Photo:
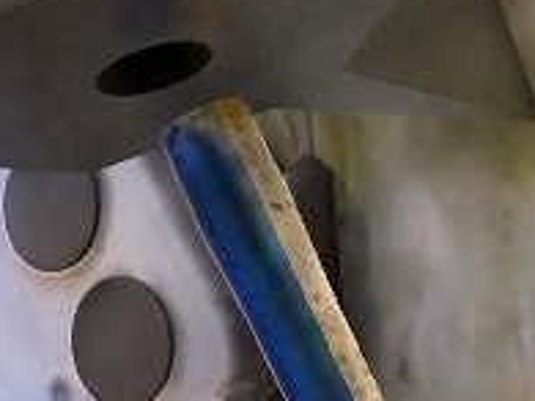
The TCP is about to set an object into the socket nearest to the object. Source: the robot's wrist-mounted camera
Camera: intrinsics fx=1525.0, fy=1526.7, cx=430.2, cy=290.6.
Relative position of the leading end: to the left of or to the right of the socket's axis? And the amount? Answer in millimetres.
2.4 mm right

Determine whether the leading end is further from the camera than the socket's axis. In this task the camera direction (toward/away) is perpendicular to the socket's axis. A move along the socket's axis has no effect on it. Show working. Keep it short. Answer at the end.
Leading end at (201, 120), socket at (154, 69)
Gap along the axis ≈ 3.1 mm
Pushed straight in, it lands at (191, 88)
Its miss has a component of 28.8 px further from the camera
Scale that way ≈ 4.17 px/mm
Offset = 28.8 / 4.17 = 6.9 mm
Answer: Yes

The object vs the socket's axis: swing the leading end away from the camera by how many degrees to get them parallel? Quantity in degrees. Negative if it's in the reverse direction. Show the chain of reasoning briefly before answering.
Leading end at (201, 120)
20 mm back along its center line: (300, 328)
If it were straight, that would be at (273, 336)
The difference has a component of 2.1 px further from the camera
At about 2.08 px/mm, that's 2.1 / 2.08 = 1.0 mm
Its back end leans asin(1.0 / 20) = 3° that way, so its leading end points nearer to the camera
Answer: +3

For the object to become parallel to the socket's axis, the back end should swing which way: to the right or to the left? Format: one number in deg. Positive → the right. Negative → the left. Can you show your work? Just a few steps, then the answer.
Leading end at (201, 120)
20 mm back along its center line: (300, 328)
If it were straight, that would be at (273, 336)
The difference has a component of 28.0 px to the right
At about 11.86 px/mm, that's 28.0 / 11.86 = 2.4 mm
Its back end leans asin(2.4 / 20) = 7° that way, so its leading end points to the left
Answer: -7
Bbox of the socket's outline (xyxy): [95, 41, 213, 95]
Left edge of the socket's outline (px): (94, 87)
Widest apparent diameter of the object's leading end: 92 px
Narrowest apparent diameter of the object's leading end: 25 px
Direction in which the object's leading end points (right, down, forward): [-0.43, -0.89, 0.10]
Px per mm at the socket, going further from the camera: 4.4
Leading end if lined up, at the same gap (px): (165, 103)
